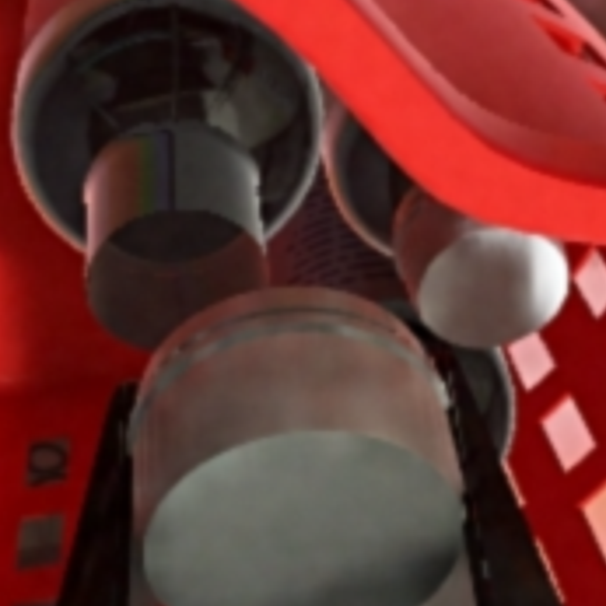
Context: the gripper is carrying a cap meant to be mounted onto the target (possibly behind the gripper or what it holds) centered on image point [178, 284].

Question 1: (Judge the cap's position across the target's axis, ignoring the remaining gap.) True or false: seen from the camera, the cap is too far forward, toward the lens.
True
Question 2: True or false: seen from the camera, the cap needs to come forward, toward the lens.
False
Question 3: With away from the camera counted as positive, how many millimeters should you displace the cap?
5.2 mm
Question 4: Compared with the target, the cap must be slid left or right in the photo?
Left
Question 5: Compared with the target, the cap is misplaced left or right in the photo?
Right
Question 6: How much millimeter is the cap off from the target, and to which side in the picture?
9.7 mm to the right
